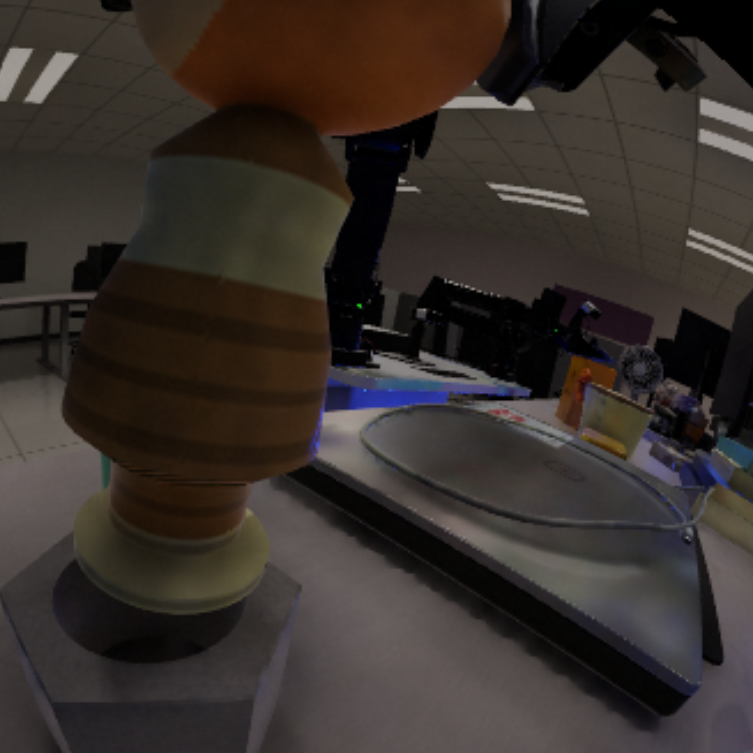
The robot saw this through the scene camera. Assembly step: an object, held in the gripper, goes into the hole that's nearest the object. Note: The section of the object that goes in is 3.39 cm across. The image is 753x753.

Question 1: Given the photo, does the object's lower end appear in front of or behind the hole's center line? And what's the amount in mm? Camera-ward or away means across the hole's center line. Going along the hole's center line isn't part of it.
4 mm in front

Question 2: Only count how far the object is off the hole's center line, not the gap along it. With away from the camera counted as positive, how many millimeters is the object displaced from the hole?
-4 mm

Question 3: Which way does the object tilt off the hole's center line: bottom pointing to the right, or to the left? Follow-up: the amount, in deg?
6.0° left

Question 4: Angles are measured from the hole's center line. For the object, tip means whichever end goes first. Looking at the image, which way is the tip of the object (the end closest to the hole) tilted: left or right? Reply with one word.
left

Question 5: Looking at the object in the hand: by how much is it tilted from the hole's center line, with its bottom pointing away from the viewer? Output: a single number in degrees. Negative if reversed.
4.1

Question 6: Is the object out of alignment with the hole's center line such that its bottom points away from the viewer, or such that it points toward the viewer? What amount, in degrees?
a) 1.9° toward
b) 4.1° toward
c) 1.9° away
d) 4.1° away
d

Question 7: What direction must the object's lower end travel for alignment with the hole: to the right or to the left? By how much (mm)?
4 mm left

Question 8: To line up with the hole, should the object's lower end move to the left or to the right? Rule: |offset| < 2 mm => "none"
left
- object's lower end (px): (171, 542)
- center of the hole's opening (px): (148, 588)
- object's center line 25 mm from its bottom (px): (198, 385)
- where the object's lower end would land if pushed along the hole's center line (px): (171, 603)
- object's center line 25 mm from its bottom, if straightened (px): (177, 380)
